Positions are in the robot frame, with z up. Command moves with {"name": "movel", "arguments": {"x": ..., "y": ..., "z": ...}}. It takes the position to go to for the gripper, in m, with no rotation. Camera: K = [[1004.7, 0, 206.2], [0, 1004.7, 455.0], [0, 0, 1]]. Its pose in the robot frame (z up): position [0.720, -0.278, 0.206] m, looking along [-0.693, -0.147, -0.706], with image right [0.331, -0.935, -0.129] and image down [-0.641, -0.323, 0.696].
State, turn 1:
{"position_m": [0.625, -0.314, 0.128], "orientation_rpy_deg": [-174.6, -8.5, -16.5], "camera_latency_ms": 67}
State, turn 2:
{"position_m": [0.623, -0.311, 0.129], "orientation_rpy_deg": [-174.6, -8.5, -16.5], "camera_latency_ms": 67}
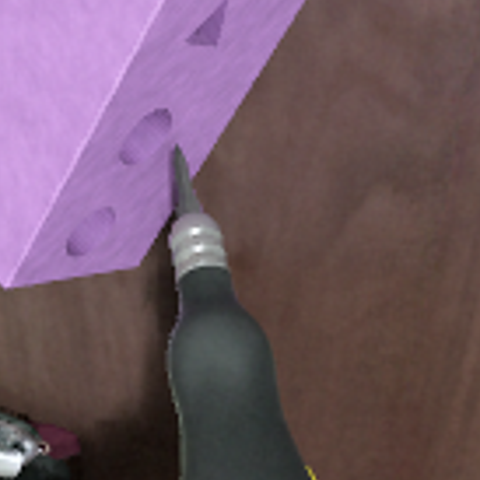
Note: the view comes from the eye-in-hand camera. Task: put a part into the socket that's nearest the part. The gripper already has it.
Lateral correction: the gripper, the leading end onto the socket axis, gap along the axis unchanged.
{"name": "movel", "arguments": {"x": 0.621, "y": -0.310, "z": 0.130}}
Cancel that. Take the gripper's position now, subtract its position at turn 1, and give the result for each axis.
[-0.002, 0.003, 0.001]
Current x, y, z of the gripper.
[0.623, -0.311, 0.129]
